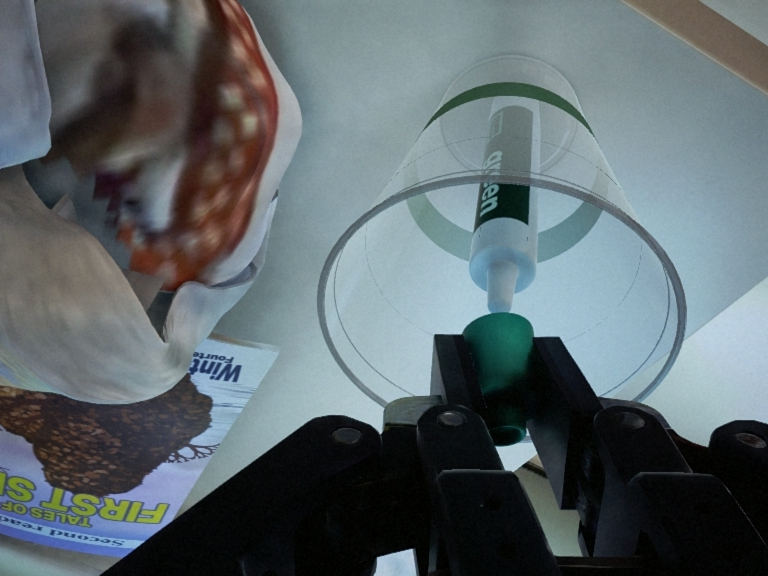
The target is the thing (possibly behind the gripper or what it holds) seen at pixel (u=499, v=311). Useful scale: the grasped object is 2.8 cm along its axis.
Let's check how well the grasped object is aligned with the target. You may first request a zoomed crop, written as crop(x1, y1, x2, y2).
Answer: crop(390, 240, 610, 460)
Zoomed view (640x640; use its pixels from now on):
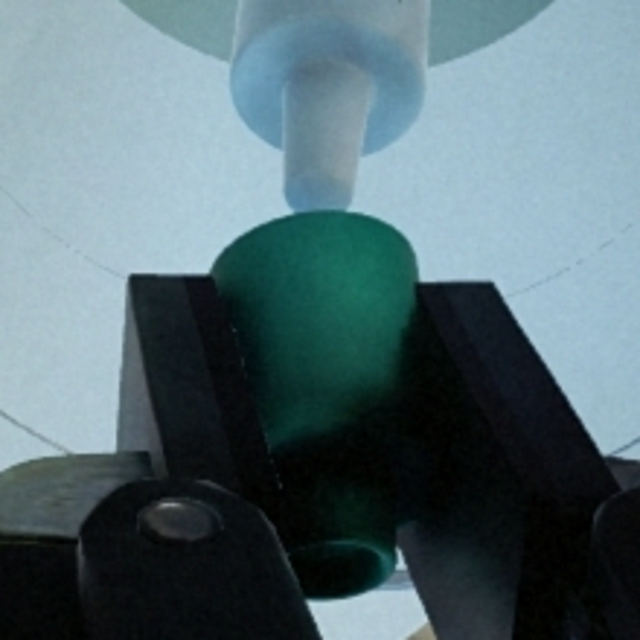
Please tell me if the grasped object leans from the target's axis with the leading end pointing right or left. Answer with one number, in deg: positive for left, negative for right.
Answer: 6.2
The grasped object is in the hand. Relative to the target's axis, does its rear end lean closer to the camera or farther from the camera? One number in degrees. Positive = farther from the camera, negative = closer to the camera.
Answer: 9.7
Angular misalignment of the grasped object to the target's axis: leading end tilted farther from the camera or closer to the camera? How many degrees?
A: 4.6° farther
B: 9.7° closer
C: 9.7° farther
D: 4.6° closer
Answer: B
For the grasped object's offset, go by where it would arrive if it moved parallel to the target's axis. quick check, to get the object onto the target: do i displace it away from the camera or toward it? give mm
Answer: away from the camera, 2 mm
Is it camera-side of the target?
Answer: Yes.
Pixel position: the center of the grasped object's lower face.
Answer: (308, 269)
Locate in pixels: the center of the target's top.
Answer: (317, 206)
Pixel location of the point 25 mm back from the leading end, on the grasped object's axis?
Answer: (327, 541)
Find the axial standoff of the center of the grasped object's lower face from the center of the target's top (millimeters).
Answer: 9 mm
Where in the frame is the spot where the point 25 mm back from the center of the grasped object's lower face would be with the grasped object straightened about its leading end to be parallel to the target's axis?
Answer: (292, 507)
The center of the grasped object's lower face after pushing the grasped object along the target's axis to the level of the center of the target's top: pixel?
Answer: (314, 193)
